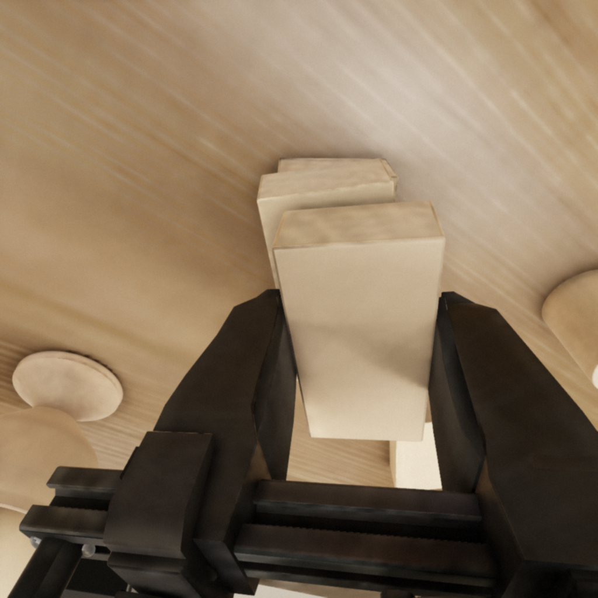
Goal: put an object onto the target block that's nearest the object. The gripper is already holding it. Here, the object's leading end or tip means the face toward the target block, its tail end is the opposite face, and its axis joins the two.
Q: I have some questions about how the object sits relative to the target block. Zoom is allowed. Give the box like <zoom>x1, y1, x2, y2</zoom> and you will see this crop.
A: <zoom>200, 150, 540, 490</zoom>
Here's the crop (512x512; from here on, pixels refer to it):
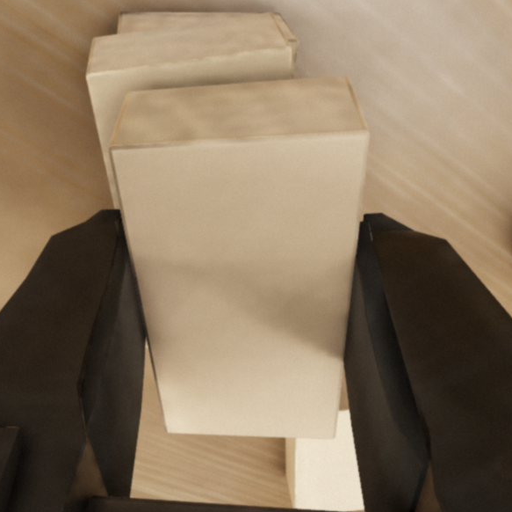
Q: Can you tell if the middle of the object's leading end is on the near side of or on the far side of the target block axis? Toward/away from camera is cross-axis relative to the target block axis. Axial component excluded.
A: far side
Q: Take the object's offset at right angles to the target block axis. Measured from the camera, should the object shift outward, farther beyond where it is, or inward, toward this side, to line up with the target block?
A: Inward
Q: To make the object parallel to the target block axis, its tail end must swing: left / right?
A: right
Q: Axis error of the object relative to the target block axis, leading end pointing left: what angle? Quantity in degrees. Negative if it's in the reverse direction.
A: -8.0
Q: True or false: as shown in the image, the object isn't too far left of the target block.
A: True
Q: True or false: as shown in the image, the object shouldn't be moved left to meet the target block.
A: False
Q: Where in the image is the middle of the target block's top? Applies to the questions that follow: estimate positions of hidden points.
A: (204, 227)
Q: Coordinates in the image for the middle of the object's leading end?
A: (241, 252)
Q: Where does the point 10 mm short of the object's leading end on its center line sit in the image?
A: (242, 295)
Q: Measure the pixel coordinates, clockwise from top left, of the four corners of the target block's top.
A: (82, 73), (294, 43), (289, 335), (144, 350)
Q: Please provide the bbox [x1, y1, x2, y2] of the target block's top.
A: [82, 43, 294, 350]
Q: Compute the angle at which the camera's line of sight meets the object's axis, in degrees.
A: 40.7°
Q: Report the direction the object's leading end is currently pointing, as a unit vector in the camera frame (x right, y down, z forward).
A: [0.12, -0.61, 0.78]
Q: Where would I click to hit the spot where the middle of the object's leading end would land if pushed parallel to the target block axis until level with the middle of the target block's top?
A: (237, 231)
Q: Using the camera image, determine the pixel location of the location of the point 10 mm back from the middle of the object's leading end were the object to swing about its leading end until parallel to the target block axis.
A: (251, 296)
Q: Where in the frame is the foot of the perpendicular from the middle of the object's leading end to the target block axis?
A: (207, 248)
